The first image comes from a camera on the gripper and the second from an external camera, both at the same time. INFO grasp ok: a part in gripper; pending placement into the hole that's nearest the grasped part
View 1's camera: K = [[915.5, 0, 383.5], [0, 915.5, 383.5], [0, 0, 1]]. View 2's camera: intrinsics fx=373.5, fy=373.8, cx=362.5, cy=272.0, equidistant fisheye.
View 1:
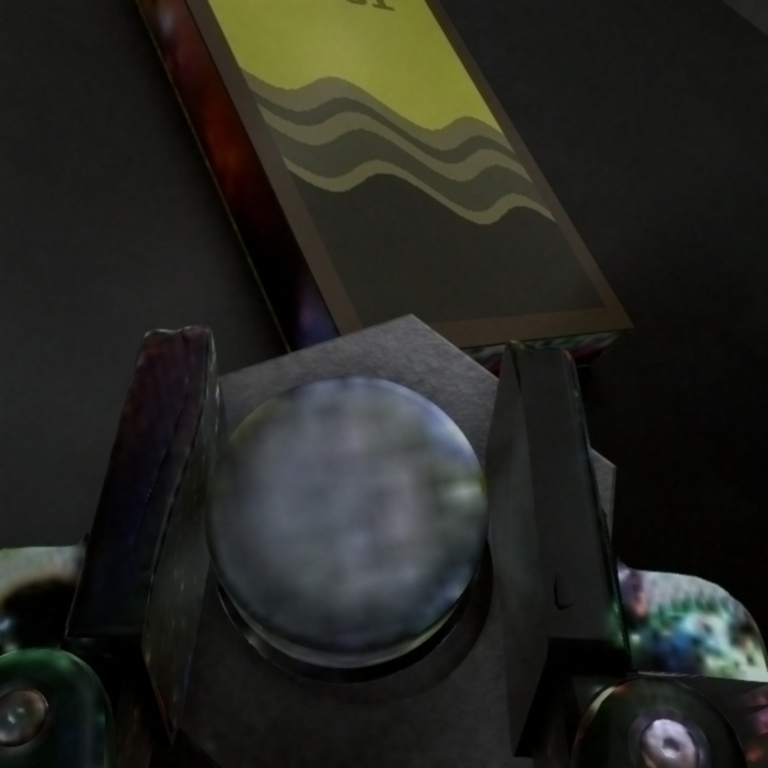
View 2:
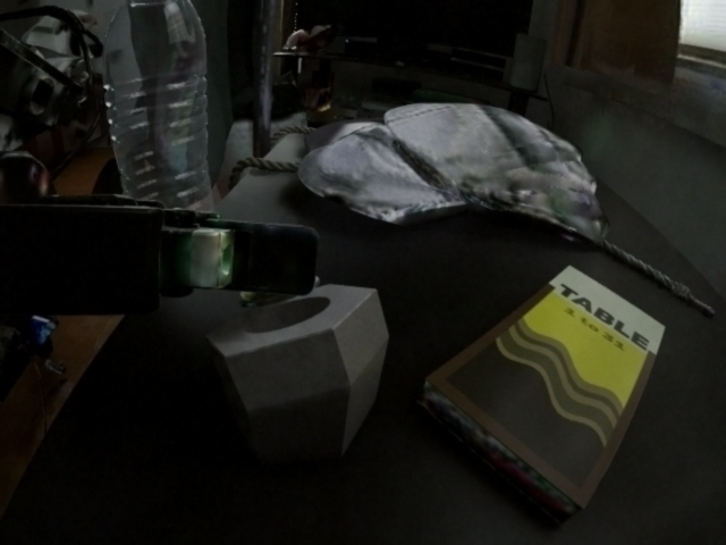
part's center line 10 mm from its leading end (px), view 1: (346, 524)
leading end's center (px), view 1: (347, 545)
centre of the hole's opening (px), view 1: (369, 557)
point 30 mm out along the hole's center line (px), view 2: (262, 237)
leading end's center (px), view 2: (280, 294)
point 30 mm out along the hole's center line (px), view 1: (375, 498)
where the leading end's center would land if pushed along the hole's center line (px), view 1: (347, 556)
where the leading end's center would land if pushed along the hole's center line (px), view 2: (285, 311)
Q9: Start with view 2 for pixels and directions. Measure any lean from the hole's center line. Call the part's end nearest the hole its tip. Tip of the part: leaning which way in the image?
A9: Left
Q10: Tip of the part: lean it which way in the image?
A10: Right
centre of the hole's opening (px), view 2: (286, 313)
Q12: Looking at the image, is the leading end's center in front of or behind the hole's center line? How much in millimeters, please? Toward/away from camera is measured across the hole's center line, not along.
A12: 2.9 mm behind
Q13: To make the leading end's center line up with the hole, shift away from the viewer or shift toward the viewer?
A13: toward
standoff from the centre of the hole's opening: 7.4 mm
